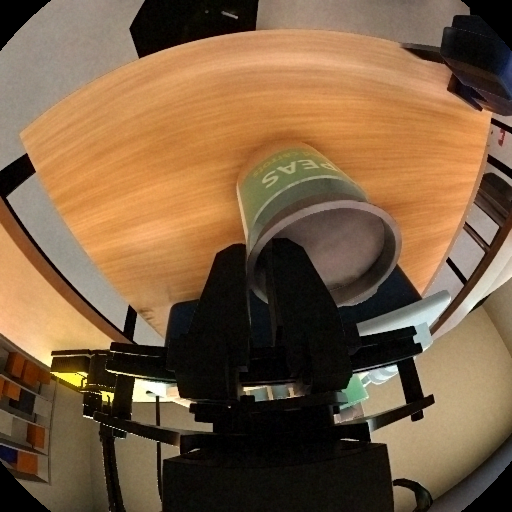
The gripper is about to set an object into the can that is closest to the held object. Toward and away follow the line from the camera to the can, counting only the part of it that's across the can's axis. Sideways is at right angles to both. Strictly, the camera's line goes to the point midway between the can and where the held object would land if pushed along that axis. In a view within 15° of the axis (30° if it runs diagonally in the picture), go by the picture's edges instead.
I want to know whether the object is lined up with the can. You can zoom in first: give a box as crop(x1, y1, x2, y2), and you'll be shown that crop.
crop(210, 110, 440, 340)
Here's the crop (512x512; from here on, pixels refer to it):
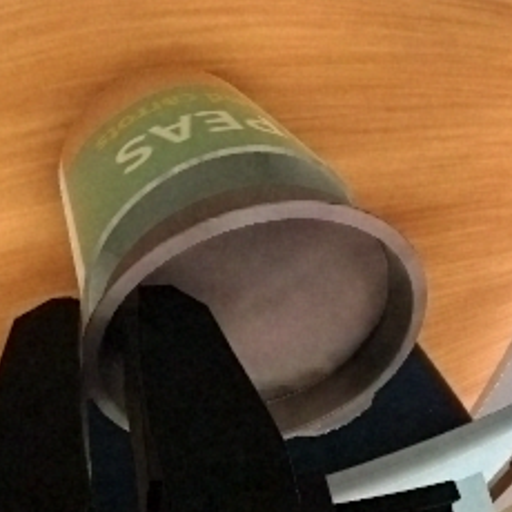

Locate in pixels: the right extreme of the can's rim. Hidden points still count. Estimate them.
(356, 216)

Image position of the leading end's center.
(251, 316)

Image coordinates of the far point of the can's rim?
(273, 360)

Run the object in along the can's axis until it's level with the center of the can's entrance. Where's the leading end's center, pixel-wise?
(234, 285)

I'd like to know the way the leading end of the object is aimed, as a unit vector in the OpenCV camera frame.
[-0.04, -0.72, 0.69]

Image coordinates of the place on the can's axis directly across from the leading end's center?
(250, 316)

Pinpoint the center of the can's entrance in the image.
(233, 285)

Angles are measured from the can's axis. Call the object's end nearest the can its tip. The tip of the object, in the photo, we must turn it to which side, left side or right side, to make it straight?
left

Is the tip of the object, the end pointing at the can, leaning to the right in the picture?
Yes

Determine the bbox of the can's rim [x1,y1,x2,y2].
[88, 152, 358, 381]

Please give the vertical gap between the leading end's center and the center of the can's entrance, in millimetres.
10

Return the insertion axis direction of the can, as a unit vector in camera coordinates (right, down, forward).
[-0.15, -0.68, 0.72]

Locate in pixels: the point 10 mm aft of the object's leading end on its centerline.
(263, 355)
